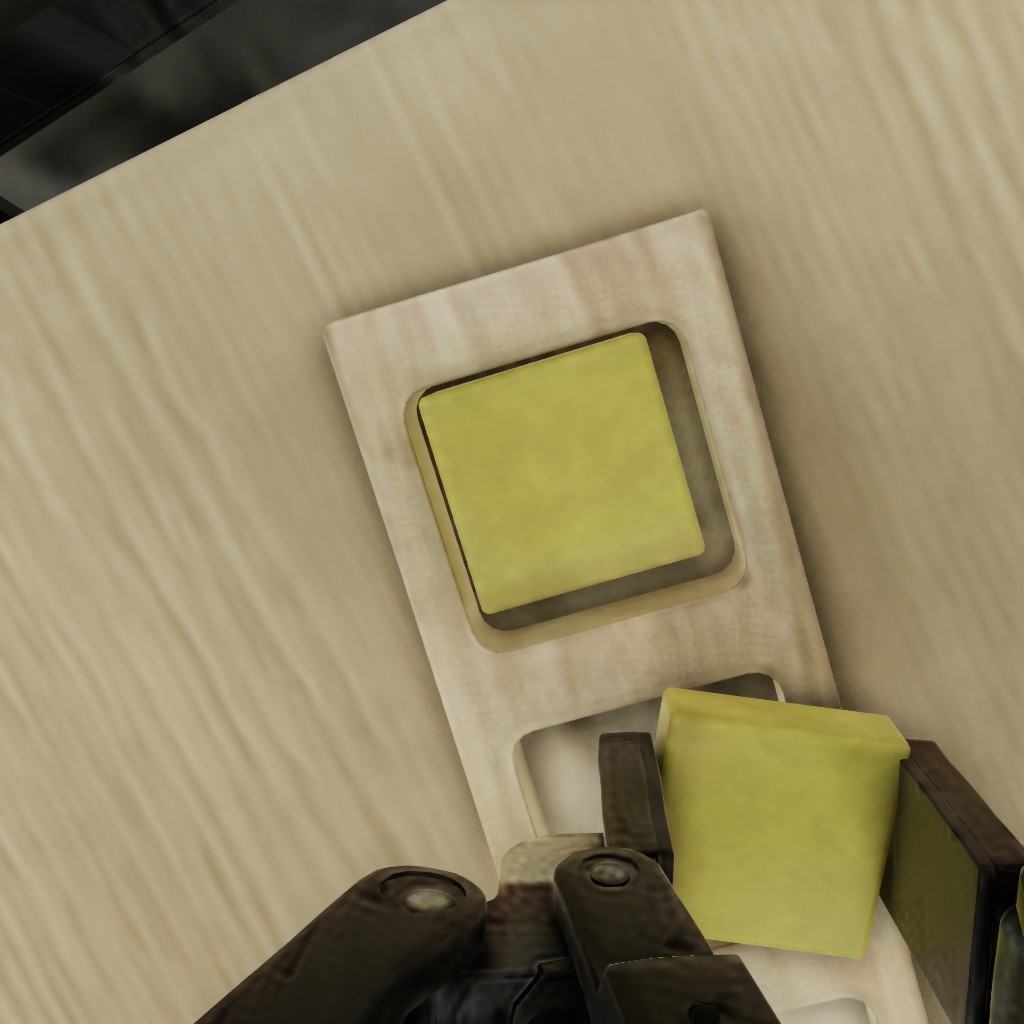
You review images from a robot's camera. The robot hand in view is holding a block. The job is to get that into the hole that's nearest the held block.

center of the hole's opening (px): [676, 828]
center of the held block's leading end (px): [756, 803]
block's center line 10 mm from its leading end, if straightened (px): [768, 833]
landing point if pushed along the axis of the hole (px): [754, 798]
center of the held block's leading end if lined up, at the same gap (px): [677, 833]
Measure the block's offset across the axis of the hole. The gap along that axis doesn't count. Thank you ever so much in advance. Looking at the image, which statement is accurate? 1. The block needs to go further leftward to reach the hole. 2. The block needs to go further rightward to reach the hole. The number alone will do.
1
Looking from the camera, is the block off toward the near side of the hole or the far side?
Near side
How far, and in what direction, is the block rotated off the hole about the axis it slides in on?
24 degrees clockwise
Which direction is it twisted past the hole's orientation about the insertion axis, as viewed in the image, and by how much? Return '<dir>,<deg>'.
clockwise,24
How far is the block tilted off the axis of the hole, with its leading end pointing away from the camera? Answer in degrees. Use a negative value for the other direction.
-4
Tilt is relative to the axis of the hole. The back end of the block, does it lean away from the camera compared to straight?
Yes
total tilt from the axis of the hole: 4 degrees
